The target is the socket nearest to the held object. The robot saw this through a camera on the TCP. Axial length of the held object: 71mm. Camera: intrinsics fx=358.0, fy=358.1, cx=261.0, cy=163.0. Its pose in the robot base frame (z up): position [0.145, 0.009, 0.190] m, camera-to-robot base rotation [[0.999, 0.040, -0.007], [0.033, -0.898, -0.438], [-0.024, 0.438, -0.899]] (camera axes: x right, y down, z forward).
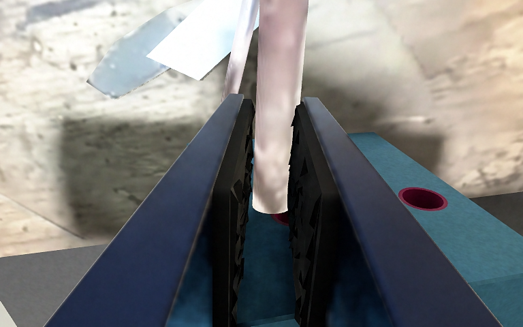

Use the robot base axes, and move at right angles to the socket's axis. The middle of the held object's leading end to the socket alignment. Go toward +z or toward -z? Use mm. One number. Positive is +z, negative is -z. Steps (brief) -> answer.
Move to the right ≈ 6.4 mm, along [1.00, 0.00, 0.07]
Move away from the viewer ≈ 0.9 mm, along [0.07, 0.00, -1.00]
z: 6.4 × 0.07 + 0.9 × -1.0 = -0.5 mm
=> -0.5
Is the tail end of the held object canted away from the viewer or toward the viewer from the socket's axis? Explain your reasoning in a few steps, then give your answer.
Leading end at (272, 205)
30 mm back along its center line: (278, 89)
If it were straight, that would be at (278, 91)
The difference has a component of 2.5 px away from the viewer
At about 1.13 px/mm, that's 2.5 / 1.13 = 2.2 mm
Its tail end leans asin(2.2 / 30) = 4° that way, so its leading end points toward the viewer
=> away
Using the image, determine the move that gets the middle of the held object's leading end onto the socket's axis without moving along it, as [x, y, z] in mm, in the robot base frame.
[6.4, 0.0, -0.4]
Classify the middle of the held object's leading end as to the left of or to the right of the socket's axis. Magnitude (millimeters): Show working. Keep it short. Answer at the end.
Leading end at (272, 205), socket at (295, 212)
Gap along the axis ≈ 2.4 mm
Pushed straight in, it lands at (271, 212)
Its miss has a component of 24.2 px to the left
Scale that way ≈ 3.79 px/mm
Offset = 24.2 / 3.79 = 6.4 mm
=> left, 6.4 mm
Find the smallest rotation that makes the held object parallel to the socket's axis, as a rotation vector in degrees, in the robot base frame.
[4, 0, 0]
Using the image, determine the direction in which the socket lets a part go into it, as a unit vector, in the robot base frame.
[0.00, -1.00, 0.00]
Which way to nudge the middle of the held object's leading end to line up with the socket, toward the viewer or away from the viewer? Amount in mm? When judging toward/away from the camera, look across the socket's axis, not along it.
away, 0.9 mm
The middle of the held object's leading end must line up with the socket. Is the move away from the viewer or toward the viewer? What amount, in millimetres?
away, 0.9 mm
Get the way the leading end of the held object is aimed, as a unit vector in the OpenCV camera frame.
[-0.04, 0.93, 0.37]
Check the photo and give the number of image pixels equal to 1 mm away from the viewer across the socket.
2.1
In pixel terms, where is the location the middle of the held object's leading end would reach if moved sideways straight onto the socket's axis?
(296, 205)
